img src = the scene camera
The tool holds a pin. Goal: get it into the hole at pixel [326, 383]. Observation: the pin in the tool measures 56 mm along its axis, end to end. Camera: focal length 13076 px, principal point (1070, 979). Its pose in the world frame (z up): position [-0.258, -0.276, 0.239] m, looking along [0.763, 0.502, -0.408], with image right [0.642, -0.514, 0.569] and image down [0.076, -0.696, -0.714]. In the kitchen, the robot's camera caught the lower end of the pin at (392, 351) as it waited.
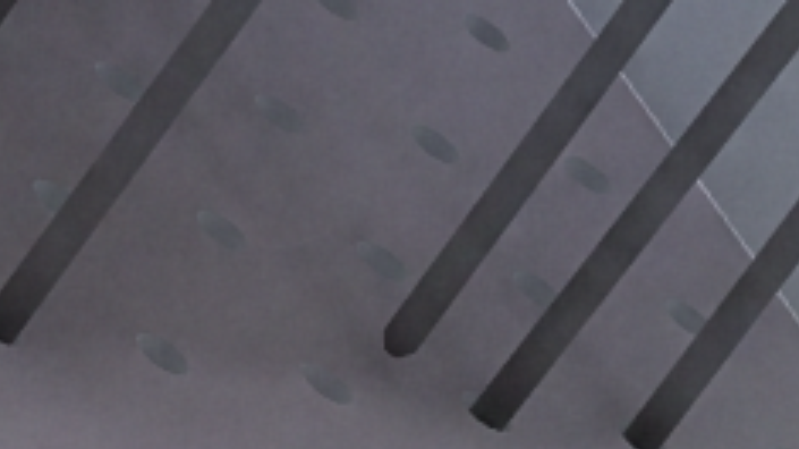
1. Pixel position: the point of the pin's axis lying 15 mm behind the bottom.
(583, 89)
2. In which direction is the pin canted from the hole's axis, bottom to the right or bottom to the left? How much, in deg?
right, 1°
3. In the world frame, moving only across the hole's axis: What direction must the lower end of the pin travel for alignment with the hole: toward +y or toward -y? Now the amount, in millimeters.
-y, 2 mm
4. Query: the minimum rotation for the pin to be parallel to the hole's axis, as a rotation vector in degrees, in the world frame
[0, 0, 0]
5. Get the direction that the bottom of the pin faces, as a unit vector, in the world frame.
[0.01, -0.01, -1.00]
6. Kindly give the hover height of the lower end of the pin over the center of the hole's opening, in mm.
1 mm
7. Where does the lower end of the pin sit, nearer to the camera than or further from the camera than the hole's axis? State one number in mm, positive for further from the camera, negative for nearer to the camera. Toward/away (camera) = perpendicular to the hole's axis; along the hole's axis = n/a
5
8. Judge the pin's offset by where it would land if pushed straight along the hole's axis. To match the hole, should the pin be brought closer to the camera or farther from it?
Closer
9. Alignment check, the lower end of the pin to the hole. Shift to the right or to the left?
left
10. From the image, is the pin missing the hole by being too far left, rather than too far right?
No
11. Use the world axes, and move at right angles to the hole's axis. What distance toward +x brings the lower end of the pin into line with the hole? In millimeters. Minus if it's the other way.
-5
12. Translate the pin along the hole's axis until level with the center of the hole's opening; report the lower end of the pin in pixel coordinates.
(384, 362)
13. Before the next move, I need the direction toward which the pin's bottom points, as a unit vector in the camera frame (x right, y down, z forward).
[-0.56, 0.72, 0.41]
